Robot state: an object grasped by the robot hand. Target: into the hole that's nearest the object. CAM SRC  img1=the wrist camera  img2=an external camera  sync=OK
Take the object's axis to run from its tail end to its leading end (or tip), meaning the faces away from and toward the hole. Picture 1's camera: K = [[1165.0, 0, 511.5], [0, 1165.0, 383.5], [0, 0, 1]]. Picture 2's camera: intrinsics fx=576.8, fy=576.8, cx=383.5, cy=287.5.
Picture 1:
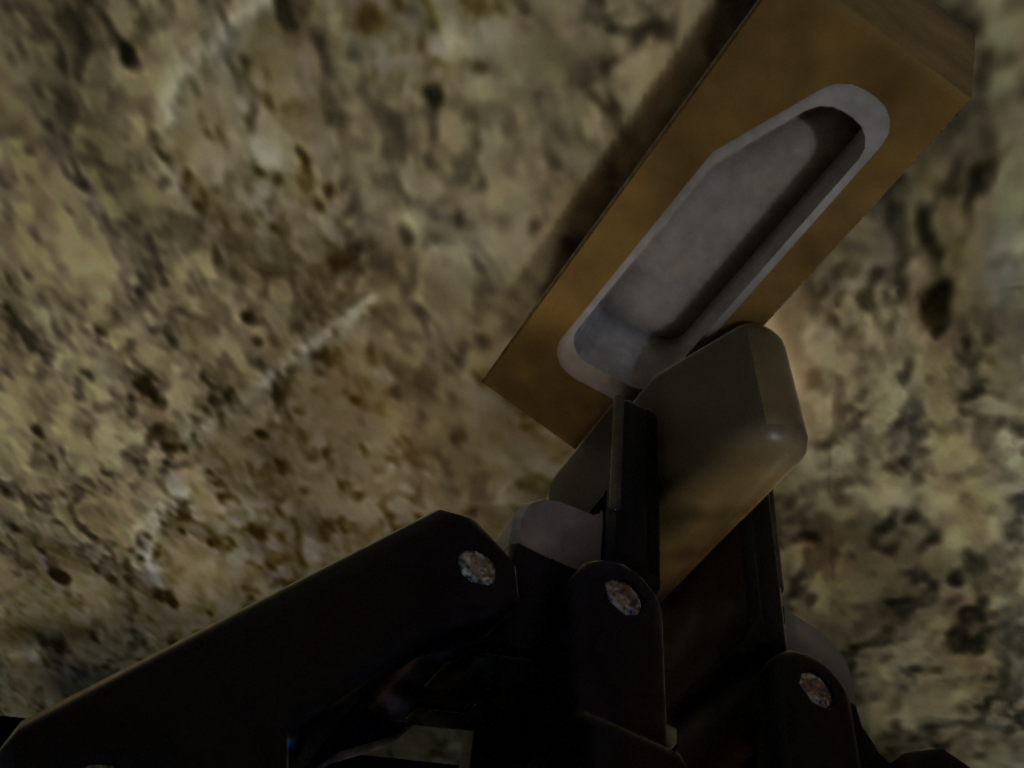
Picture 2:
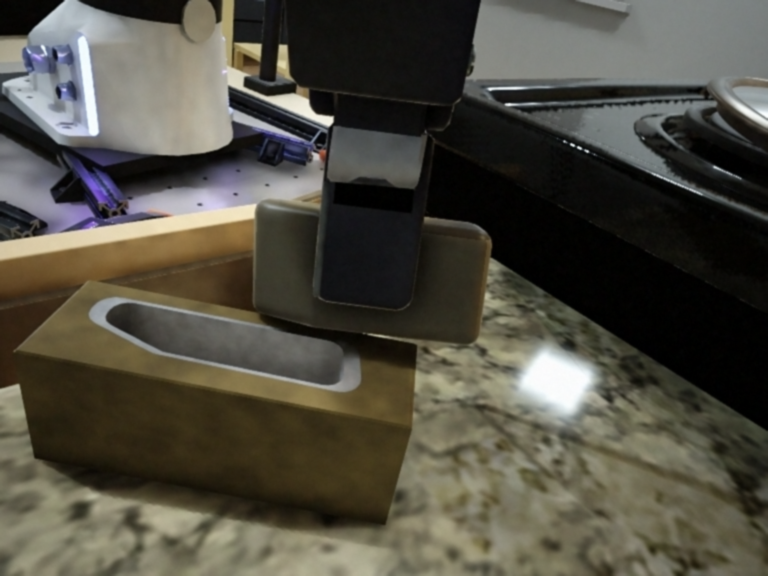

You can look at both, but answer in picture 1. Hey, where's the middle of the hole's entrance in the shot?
(705, 251)

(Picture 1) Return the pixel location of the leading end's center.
(648, 435)

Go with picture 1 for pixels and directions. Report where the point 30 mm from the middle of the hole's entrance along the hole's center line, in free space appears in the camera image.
(658, 350)

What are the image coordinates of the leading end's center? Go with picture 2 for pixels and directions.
(362, 326)

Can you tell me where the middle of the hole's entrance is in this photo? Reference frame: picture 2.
(224, 342)

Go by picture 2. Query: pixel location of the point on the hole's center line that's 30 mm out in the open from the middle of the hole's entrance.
(228, 223)

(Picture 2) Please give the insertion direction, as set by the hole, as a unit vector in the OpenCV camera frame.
[-0.17, 0.84, 0.52]

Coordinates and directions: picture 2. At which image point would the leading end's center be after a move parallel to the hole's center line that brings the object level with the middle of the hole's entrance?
(360, 338)

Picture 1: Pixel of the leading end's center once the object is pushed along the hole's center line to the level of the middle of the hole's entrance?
(653, 423)

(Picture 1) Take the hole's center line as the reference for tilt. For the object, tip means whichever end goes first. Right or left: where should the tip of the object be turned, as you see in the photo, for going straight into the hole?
right

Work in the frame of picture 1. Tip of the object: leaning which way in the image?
Left

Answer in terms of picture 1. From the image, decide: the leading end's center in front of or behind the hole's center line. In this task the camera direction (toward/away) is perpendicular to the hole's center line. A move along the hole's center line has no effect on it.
behind

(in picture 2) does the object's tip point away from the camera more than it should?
no

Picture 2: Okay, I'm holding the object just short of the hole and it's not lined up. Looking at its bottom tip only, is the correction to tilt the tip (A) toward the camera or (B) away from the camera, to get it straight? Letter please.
B
